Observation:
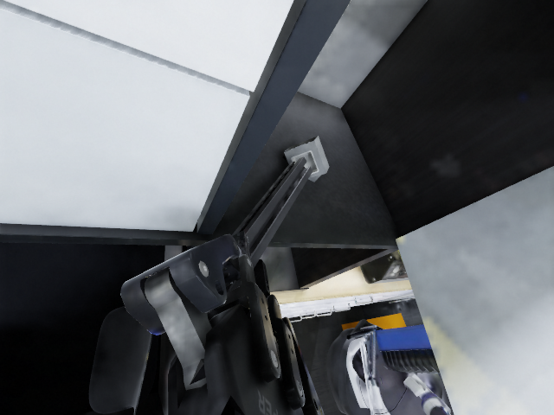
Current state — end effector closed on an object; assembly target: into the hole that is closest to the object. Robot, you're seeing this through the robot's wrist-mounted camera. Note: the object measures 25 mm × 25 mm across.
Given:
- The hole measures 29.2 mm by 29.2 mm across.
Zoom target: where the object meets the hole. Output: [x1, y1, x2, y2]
[270, 120, 370, 220]
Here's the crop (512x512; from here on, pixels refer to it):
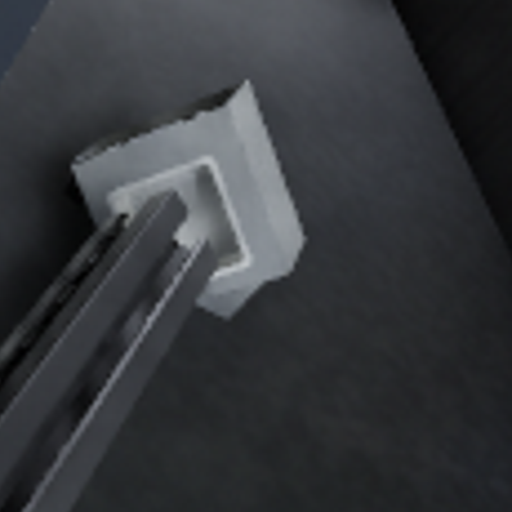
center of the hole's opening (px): [178, 229]
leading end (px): [159, 244]
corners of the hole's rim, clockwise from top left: [112, 197], [208, 162], [246, 261], [150, 291]
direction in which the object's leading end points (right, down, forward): [0.39, -0.57, 0.72]
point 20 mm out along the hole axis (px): [161, 251]
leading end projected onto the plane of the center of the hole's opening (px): [172, 228]
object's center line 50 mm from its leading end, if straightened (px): [107, 310]
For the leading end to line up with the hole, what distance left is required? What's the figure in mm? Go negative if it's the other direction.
-1.9
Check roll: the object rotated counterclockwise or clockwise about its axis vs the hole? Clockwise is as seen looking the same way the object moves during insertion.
counterclockwise
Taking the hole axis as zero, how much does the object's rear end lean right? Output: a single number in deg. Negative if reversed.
-4
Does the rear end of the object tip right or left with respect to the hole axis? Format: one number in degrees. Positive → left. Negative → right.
4
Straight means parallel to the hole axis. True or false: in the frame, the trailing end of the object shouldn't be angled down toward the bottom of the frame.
True
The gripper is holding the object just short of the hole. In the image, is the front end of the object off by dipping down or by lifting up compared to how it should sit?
up
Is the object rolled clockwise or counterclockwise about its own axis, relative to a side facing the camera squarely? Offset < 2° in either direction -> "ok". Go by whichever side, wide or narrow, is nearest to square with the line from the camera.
clockwise
